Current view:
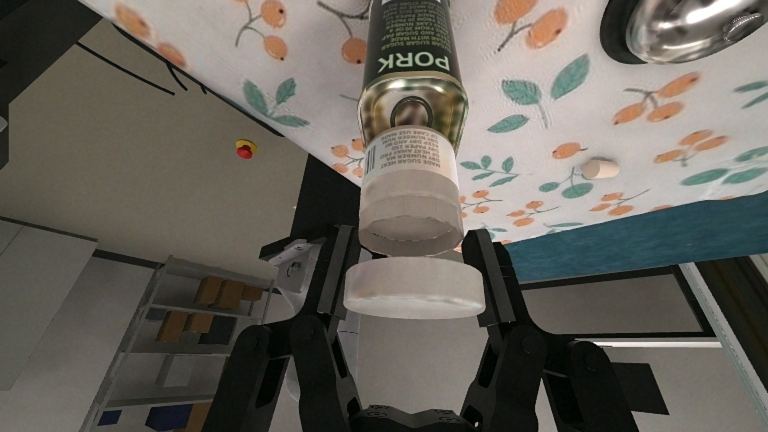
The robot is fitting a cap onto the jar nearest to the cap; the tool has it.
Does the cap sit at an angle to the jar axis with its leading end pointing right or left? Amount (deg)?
1 deg right
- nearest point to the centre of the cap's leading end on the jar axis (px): (410, 280)
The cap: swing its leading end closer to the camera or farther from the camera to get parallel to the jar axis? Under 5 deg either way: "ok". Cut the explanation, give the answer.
ok
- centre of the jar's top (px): (409, 240)
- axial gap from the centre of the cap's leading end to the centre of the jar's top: 18.6 mm
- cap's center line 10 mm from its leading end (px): (412, 303)
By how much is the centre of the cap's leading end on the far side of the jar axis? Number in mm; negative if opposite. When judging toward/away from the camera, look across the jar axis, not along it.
-3.4
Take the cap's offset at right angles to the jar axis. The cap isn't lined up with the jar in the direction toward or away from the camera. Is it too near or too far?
Too near
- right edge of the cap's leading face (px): (480, 279)
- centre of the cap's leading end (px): (412, 278)
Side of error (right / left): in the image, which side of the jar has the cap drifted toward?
Right
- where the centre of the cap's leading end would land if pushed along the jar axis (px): (411, 237)
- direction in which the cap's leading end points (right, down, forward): [0.04, -0.88, 0.47]
